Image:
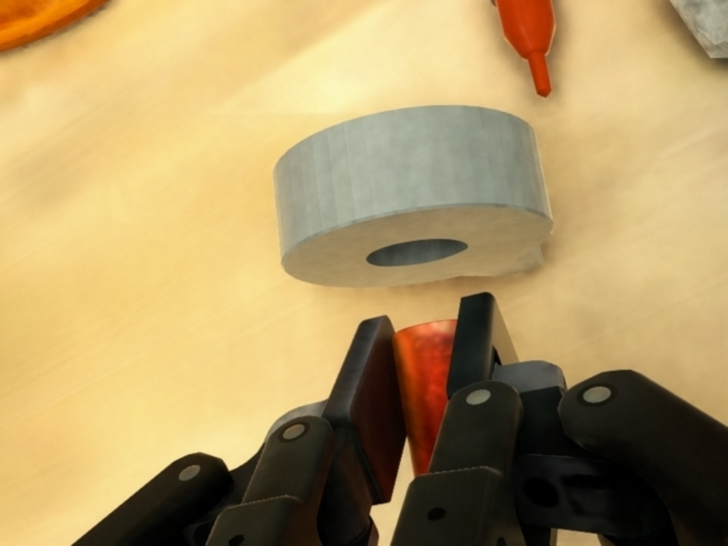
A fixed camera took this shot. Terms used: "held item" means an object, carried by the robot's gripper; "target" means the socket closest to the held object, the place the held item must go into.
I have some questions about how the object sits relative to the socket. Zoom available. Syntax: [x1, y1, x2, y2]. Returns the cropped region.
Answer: [300, 140, 590, 430]
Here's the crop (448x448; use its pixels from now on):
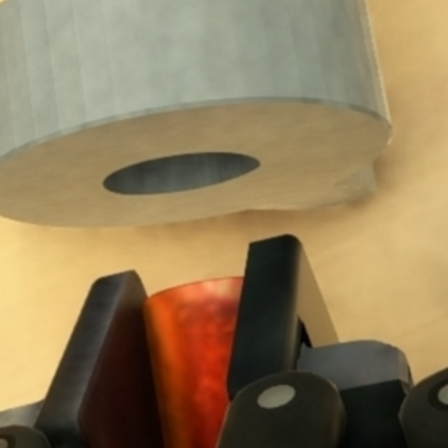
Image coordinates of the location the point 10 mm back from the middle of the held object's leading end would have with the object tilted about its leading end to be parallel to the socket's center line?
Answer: [223, 361]
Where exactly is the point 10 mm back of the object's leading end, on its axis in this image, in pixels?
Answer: [224, 361]
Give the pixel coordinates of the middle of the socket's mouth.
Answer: [181, 174]
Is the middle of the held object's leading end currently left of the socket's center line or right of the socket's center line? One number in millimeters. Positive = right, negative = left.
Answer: 2
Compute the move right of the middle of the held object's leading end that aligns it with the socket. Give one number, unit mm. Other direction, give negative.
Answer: -2
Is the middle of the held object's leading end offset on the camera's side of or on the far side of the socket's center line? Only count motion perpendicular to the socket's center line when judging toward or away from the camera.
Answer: camera's side
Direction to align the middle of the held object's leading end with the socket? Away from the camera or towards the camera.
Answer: away
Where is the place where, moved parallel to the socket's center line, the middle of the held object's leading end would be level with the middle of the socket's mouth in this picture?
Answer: [191, 148]
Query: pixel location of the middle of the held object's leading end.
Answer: [212, 290]
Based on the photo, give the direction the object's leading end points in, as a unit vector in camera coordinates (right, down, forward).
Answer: [-0.14, -0.96, 0.26]
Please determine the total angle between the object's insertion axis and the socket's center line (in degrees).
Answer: 1
